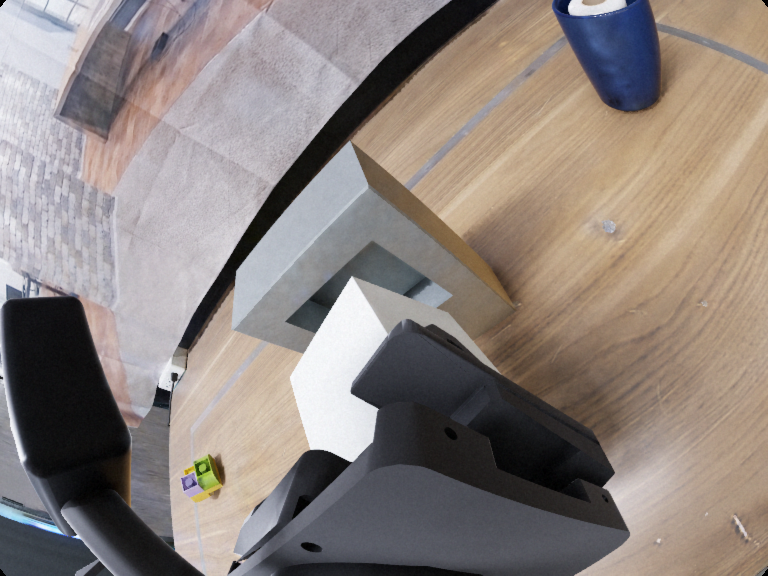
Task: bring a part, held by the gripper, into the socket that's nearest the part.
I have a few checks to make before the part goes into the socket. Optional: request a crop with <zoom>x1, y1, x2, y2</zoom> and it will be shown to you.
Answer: <zoom>150, 170, 510, 530</zoom>
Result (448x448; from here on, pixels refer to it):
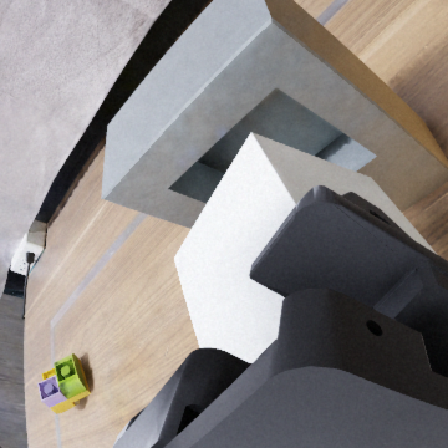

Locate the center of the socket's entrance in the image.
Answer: (276, 172)

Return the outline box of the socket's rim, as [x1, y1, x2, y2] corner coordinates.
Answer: [167, 87, 377, 228]

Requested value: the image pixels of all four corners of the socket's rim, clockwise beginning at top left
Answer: (167, 188), (276, 87), (377, 156), (276, 228)

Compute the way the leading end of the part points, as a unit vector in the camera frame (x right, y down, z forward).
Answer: [-0.39, -0.54, 0.75]

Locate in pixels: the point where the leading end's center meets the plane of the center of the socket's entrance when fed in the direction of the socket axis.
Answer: (264, 174)

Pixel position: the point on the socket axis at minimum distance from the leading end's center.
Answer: (288, 215)

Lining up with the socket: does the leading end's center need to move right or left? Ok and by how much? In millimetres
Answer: 5.2 mm right

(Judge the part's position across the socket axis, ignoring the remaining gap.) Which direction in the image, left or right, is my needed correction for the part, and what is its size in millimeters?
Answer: Right, 5.2 mm

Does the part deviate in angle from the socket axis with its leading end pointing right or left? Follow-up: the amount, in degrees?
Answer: 11° left

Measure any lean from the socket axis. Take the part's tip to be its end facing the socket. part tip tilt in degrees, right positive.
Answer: -11

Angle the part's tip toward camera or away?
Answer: toward

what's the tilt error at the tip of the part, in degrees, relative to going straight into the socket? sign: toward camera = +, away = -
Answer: -10°

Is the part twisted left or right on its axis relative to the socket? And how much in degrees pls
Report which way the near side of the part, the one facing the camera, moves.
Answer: 8° left

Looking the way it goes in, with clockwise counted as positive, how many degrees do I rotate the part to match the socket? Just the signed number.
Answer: +8

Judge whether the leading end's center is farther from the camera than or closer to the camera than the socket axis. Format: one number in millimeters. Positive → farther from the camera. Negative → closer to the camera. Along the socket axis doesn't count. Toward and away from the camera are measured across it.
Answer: -1.0
